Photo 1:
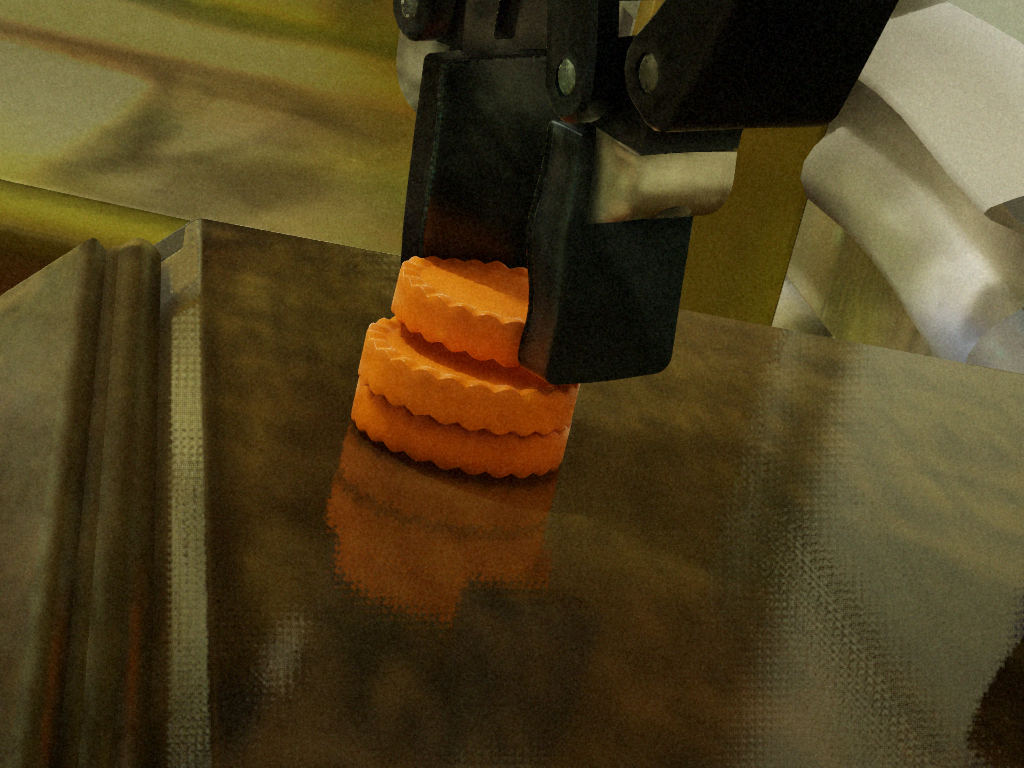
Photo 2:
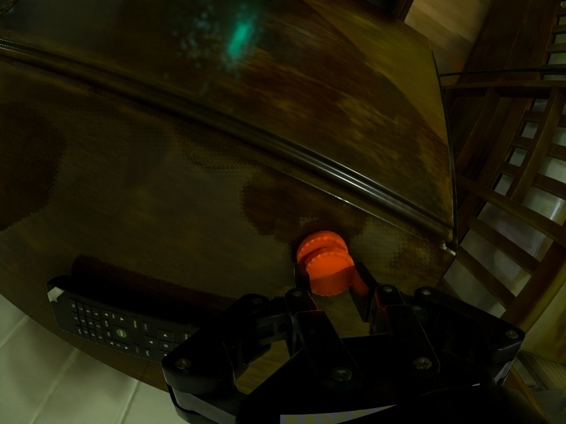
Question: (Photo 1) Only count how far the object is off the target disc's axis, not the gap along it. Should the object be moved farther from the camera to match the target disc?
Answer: No
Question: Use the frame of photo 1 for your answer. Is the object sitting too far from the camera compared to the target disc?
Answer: Yes
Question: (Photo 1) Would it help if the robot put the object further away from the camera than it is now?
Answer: No
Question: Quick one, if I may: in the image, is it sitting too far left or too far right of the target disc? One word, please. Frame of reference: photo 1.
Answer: right
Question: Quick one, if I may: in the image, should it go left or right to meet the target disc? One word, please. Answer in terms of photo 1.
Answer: left
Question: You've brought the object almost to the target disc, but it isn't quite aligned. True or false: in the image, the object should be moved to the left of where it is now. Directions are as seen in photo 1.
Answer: True
